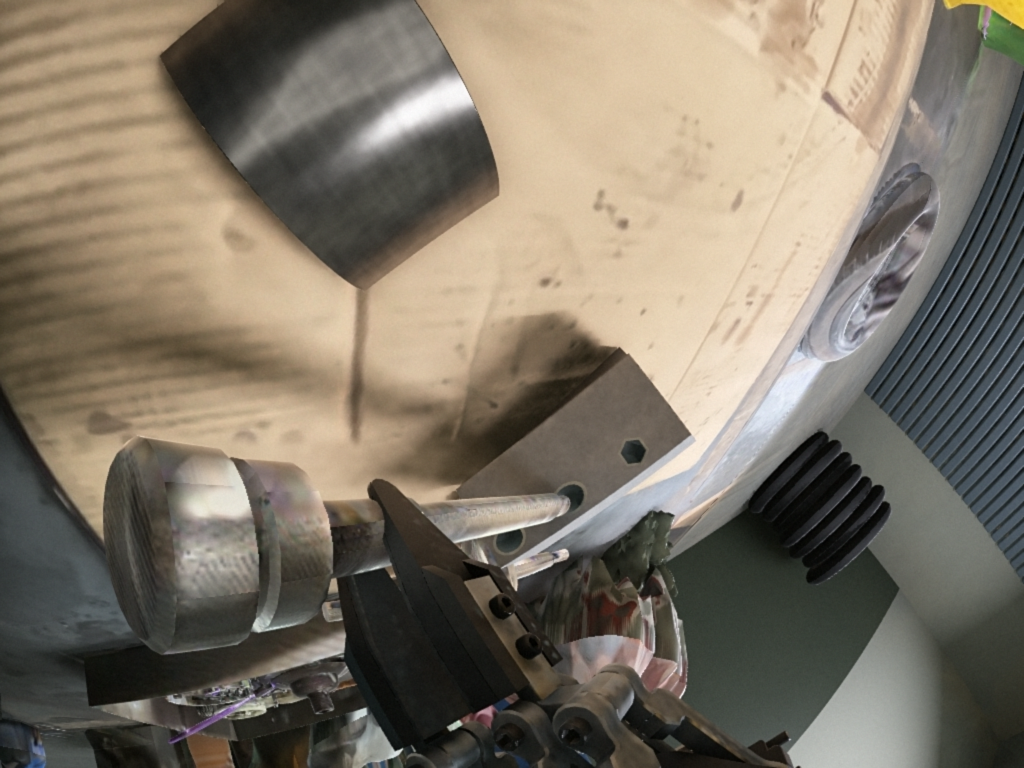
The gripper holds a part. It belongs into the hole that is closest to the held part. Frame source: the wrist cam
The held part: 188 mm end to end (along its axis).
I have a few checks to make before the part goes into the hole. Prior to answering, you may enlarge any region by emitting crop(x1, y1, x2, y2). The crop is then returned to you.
crop(490, 450, 610, 570)
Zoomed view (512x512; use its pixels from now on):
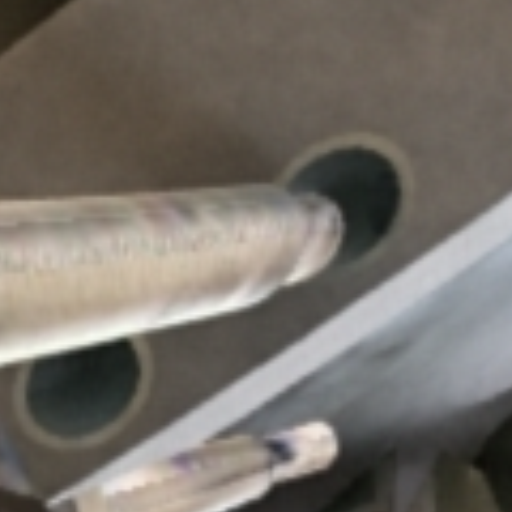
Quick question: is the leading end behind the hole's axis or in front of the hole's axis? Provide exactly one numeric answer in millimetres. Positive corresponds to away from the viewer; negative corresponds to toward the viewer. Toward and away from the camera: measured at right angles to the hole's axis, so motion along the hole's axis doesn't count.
3.7
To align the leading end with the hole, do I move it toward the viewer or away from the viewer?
toward
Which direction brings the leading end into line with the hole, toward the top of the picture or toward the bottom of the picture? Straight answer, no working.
up
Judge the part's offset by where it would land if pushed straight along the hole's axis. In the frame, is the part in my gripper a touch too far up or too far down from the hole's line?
down
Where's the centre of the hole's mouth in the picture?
(336, 208)
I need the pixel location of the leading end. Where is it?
(296, 238)
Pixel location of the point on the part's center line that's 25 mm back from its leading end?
(208, 254)
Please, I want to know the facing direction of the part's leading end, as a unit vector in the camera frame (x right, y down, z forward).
[0.45, 0.18, 0.87]
